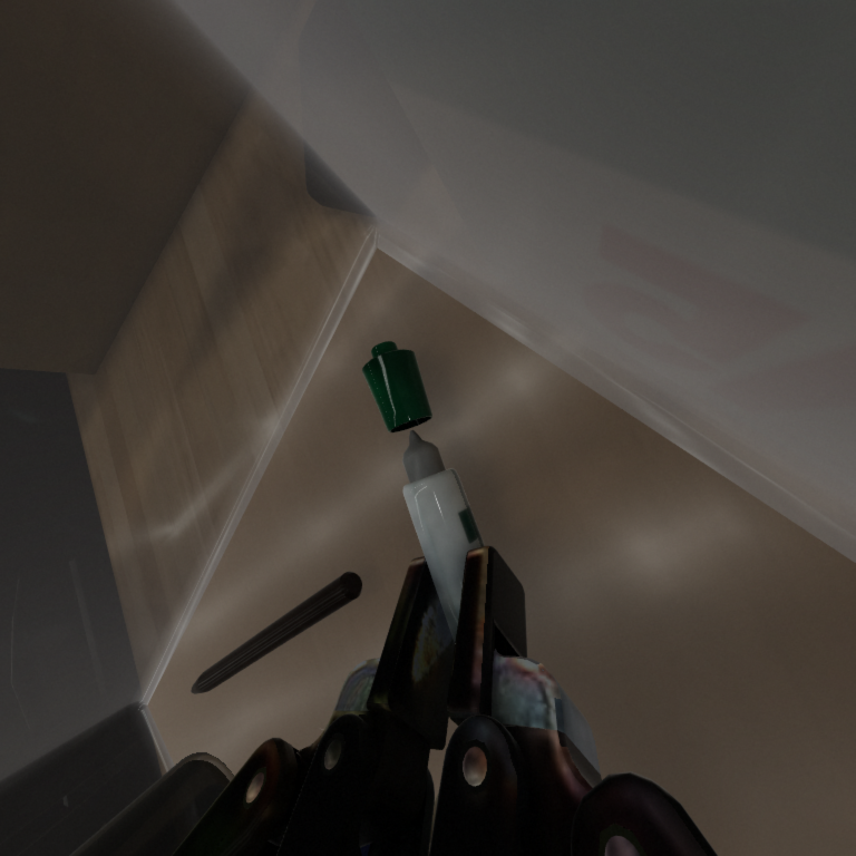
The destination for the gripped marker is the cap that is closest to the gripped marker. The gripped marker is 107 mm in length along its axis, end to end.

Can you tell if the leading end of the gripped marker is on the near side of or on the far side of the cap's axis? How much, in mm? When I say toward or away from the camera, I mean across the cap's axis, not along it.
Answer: Unclear from this view: somewhere between 7 mm to the near side and 4 mm to the far side. A closer look or another angle would help.
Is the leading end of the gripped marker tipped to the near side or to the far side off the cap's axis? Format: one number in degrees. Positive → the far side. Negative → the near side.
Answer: 0.9
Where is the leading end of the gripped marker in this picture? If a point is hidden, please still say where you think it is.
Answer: (411, 430)
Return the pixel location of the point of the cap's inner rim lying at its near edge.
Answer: (409, 421)
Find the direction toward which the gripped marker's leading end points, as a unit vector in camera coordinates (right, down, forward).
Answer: [-0.34, -0.93, 0.14]
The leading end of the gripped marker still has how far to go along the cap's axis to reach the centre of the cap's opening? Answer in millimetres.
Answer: 2 mm
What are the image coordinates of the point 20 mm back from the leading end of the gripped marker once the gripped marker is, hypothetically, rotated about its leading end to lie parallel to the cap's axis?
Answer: (433, 492)
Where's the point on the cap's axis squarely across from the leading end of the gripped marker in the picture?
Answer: (413, 430)
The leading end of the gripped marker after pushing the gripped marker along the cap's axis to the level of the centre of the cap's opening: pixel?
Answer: (409, 424)
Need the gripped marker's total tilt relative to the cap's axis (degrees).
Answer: 0.9
